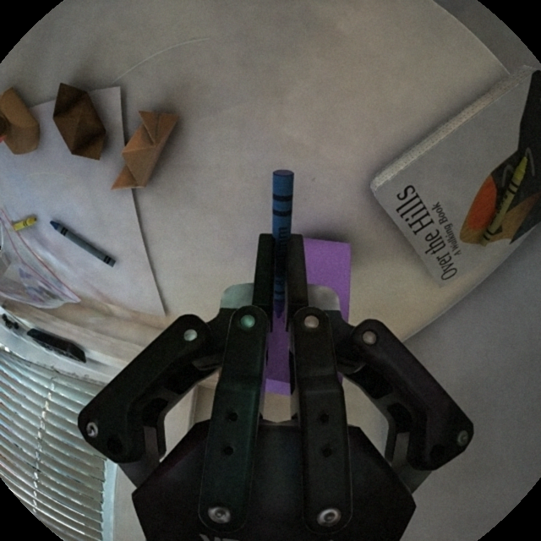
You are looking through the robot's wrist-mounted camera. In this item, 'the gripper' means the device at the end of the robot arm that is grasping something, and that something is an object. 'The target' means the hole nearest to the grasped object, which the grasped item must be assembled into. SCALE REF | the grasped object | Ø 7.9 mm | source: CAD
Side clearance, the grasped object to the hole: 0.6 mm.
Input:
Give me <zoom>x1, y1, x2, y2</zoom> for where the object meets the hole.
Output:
<zoom>210, 250, 310, 350</zoom>
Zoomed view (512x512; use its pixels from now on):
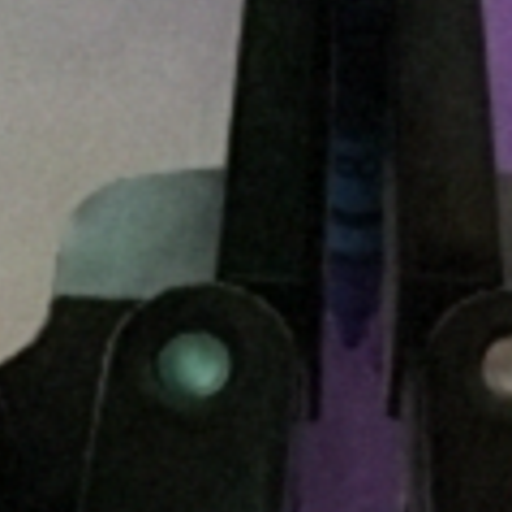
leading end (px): x=350, y=343
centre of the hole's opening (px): x=402, y=348
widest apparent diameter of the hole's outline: 76 px
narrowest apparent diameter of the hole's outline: 66 px
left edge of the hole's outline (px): x=365, y=351
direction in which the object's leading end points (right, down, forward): [0.00, 0.75, 0.67]
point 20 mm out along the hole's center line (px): x=399, y=257
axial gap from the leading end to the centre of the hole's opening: 2.6 mm
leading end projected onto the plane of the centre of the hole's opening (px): x=351, y=354

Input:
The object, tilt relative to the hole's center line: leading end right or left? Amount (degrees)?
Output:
left, 5°

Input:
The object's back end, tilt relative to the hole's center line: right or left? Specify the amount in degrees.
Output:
right, 5°

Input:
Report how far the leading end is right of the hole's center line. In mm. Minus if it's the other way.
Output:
-6.2

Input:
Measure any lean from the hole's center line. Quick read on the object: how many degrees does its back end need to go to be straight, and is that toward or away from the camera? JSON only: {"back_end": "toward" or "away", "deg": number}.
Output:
{"back_end": "toward", "deg": 8}

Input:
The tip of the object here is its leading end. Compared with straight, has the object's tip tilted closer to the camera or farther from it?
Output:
Closer to the camera.
